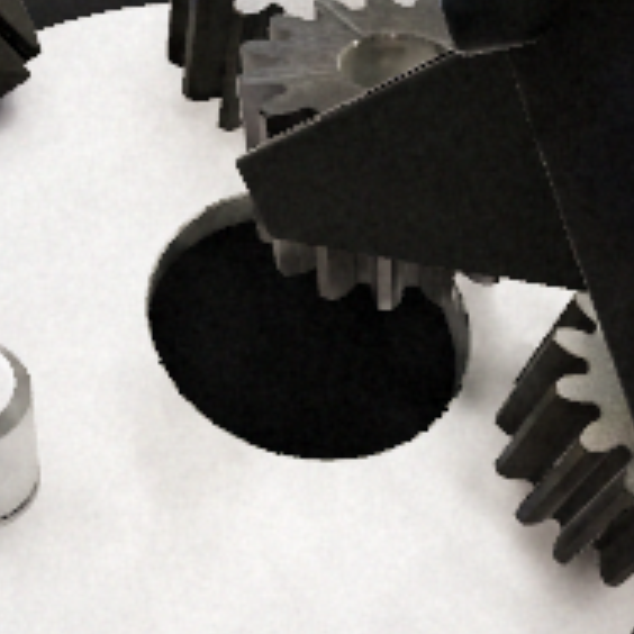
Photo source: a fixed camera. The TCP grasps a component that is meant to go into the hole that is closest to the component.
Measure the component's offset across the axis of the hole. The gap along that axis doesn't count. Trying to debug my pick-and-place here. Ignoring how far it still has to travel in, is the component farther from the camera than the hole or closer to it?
Farther

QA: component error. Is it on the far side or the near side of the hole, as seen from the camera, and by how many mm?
Far side, 13.3 mm

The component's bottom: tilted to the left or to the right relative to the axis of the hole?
right

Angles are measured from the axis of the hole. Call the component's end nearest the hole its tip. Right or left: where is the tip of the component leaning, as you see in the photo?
right

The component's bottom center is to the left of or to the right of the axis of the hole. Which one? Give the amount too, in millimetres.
6.6 mm right

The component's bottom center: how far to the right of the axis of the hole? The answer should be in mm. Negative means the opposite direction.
6.6

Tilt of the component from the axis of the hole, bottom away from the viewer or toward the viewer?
toward

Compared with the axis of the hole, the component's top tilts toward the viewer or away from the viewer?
away
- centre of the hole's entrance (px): (316, 315)
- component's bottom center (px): (396, 218)
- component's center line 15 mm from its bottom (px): (395, 134)
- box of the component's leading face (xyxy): [258, 140, 531, 310]
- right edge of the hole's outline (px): (466, 369)
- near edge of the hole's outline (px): (265, 449)
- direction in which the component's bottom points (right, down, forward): [-0.06, 0.67, 0.74]

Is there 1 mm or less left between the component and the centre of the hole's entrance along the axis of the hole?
no
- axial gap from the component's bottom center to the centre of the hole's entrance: 12.7 mm
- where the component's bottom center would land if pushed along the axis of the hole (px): (377, 267)
